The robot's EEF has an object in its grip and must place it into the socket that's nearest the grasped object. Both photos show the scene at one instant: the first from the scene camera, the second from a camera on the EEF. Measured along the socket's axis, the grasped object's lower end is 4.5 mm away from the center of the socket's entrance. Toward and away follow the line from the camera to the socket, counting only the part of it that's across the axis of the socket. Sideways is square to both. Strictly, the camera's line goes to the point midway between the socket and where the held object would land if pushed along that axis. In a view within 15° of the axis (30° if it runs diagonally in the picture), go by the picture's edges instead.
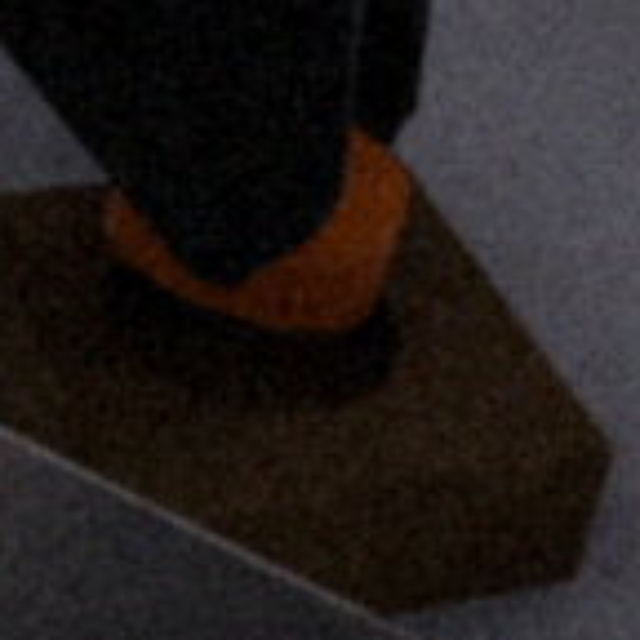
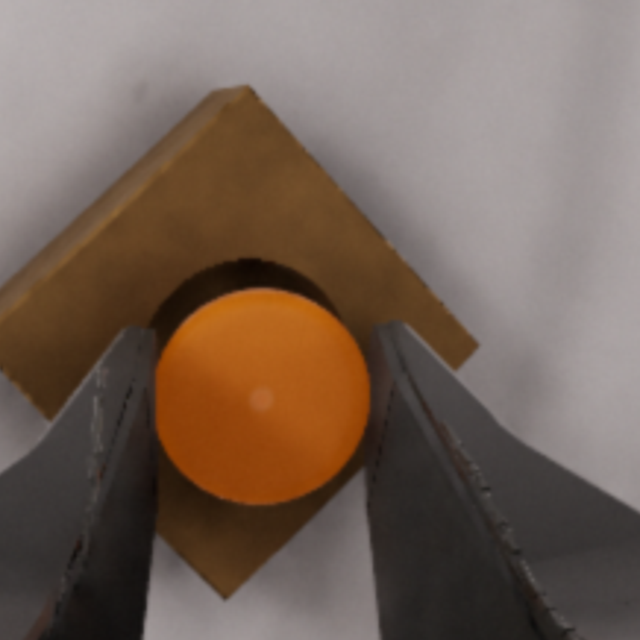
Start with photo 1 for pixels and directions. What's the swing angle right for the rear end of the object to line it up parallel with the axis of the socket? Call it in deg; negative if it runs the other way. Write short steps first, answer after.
Leading end at [238, 264]
10 mm back along its center line: [278, 146]
If it were straight, that would be at [258, 157]
The difference has a component of 18.0 px right
At about 13.69 px/mm, that's 18.0 / 13.69 = 1.3 mm
Its rear end leans asin(1.3 / 10) = 7° that way, so its leading end points left
Final answer: -7

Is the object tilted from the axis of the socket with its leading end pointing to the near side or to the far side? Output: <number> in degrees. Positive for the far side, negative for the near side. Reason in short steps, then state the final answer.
If it were straight, the object would be seen about 53° from end-on
It's seen about 69° from end-on
Its rear end leans 69 - 53 = 16° to the far side, so its leading end points to the near side
Final answer: -16

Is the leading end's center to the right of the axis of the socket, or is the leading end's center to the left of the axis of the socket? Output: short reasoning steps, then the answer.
Leading end at [238, 264], socket at [253, 316]
Gap along the axis ≈ 4.5 mm
Pushed straight in, it lands at [230, 309]
Its miss has a component of 23.8 px left
Scale that way ≈ 13.19 px/mm
Offset = 23.8 / 13.19 = 1.8 mm
Final answer: left
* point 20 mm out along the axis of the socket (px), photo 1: [294, 103]
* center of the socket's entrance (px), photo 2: [245, 367]
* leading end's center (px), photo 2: [259, 390]
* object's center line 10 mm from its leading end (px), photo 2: [261, 398]
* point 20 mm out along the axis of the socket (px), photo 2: [308, 394]
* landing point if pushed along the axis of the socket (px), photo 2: [247, 384]
